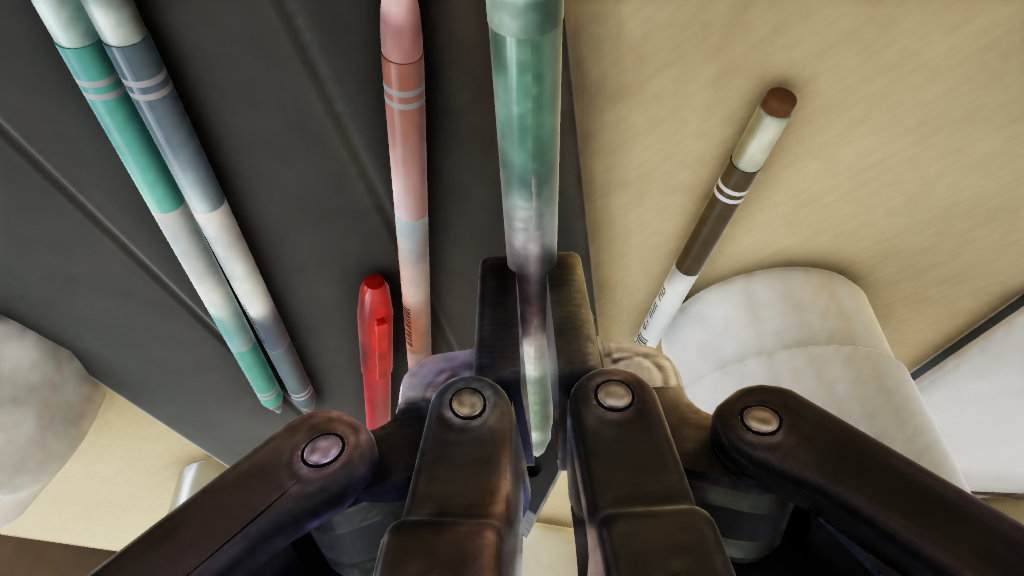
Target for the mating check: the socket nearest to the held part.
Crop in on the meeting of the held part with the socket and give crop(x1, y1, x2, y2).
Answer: crop(480, 410, 580, 510)
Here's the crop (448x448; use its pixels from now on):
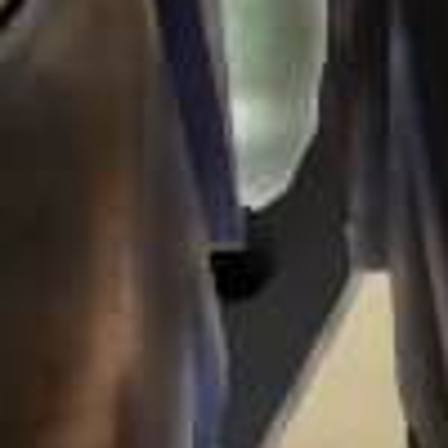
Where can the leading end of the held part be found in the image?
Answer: (255, 199)
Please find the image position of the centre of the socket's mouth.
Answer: (226, 250)
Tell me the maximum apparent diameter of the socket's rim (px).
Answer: 106
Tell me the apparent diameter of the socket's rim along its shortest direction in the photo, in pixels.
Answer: 100
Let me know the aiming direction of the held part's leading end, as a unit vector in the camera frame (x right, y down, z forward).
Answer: [0.04, 0.59, 0.81]
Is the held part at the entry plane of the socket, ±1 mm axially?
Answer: No
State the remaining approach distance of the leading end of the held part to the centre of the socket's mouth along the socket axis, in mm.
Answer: 17.4 mm
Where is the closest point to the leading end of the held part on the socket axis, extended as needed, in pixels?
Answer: (252, 163)
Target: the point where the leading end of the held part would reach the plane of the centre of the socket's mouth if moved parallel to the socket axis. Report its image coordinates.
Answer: (229, 284)
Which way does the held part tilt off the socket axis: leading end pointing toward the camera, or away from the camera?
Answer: Away
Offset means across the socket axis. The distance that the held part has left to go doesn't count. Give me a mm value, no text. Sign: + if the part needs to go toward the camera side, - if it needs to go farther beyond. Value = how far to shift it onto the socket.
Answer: -2.5
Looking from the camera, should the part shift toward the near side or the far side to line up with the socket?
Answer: Far side
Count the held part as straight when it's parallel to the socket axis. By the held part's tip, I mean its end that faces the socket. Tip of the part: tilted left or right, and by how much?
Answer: Right by 6.7°
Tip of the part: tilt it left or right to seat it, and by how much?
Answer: Left by 6.7°
